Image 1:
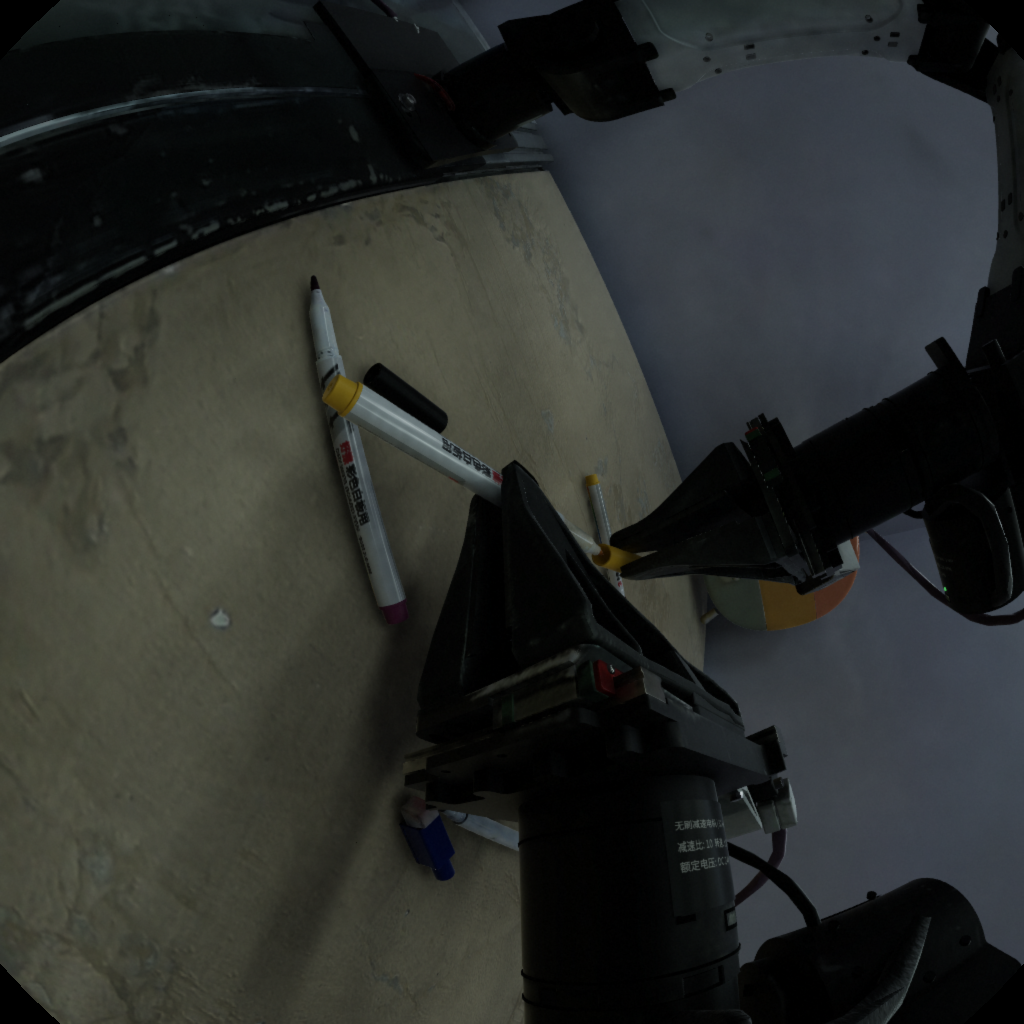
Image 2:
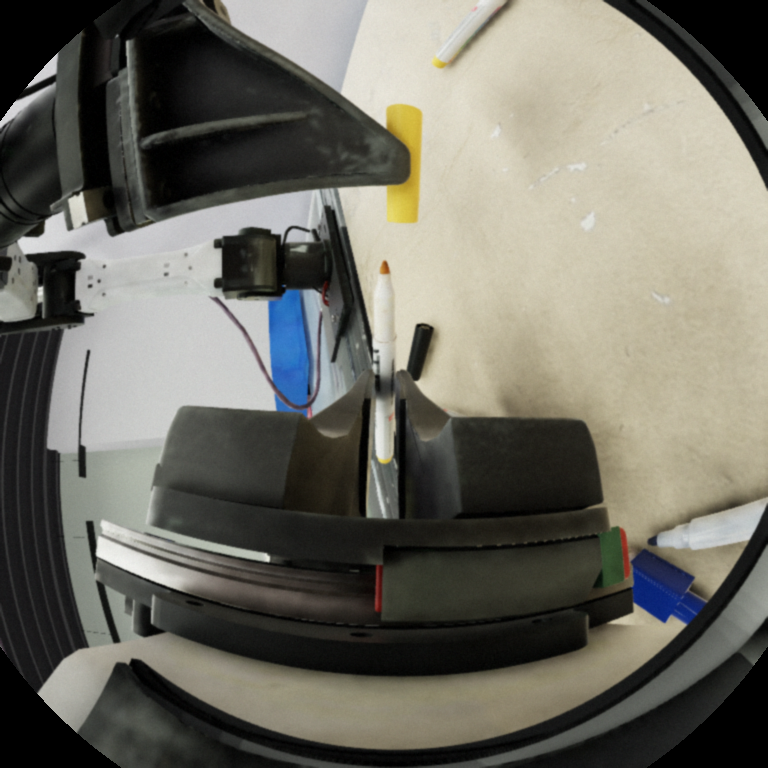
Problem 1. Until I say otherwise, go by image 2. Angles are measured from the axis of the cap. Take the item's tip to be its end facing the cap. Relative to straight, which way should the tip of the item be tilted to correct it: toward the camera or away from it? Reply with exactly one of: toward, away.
away

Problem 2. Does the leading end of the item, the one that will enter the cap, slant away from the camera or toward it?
toward

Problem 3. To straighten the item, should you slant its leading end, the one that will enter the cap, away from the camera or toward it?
away

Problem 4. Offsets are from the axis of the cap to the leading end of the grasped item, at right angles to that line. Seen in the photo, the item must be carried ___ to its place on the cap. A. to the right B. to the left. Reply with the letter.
A

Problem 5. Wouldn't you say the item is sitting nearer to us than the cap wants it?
Yes

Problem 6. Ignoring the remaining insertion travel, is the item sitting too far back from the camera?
No.
